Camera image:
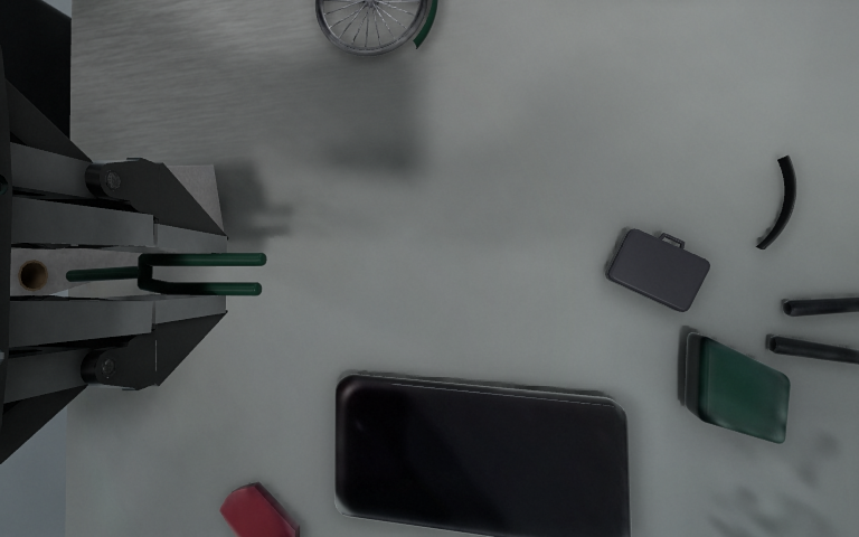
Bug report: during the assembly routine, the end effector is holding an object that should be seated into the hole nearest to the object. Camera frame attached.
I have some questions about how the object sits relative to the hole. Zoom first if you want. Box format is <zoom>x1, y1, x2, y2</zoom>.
<zoom>0, 200, 190, 390</zoom>
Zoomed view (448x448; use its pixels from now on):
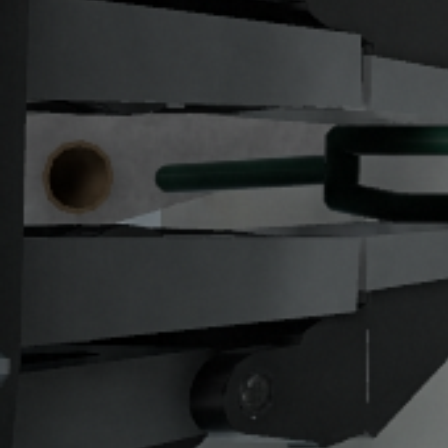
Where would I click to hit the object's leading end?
(164, 178)
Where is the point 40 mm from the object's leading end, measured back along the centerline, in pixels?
(400, 176)
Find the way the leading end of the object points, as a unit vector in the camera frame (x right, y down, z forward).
[-0.99, 0.01, 0.16]
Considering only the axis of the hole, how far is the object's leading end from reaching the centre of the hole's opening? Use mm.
13.1 mm
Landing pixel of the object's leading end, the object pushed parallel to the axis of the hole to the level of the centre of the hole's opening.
(89, 179)
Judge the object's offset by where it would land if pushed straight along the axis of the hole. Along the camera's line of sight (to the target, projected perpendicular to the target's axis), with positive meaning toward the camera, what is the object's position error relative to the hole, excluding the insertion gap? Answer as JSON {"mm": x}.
{"mm": -1.6}
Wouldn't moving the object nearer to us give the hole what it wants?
Yes
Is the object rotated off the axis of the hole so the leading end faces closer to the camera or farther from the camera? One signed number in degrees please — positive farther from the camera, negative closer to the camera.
1
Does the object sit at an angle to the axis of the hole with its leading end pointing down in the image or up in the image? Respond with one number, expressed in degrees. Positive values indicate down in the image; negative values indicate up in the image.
0
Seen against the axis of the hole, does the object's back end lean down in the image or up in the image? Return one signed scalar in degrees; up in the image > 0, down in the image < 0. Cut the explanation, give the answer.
0
